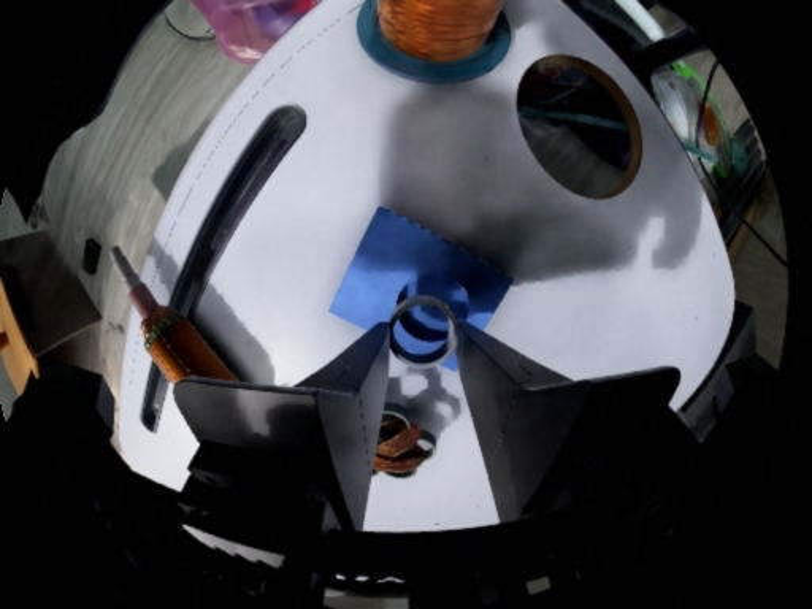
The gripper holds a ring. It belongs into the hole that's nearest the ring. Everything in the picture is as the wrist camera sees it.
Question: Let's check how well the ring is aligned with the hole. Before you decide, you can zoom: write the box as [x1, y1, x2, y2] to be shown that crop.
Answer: [310, 230, 490, 410]
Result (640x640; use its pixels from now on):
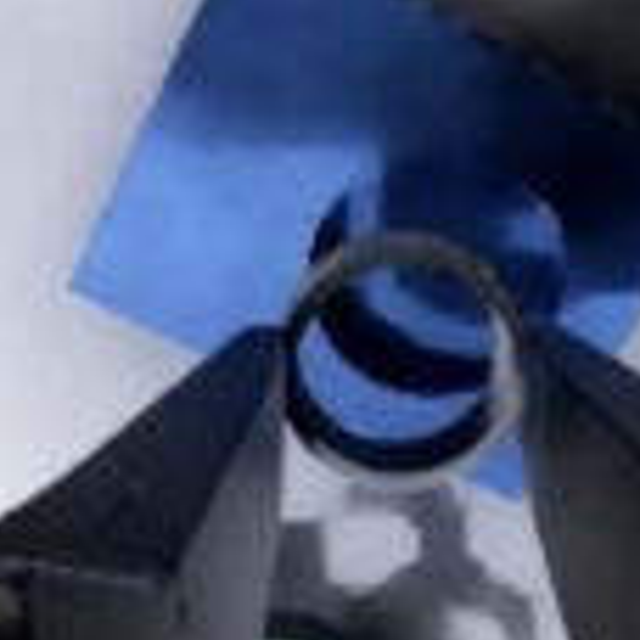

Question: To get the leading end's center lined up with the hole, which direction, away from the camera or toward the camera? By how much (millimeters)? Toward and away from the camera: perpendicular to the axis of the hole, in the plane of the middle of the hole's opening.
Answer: Toward, 4.5 mm

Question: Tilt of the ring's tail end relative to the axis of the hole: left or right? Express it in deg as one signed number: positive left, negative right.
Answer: -3
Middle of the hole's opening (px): (438, 278)
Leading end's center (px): (397, 346)
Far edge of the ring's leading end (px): (418, 453)
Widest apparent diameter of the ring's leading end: 236 px
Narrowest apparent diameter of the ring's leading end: 225 px
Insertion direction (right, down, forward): [0.01, -0.30, 0.95]
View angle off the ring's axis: 17°
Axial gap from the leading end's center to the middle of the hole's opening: 7.8 mm
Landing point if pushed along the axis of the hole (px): (394, 322)
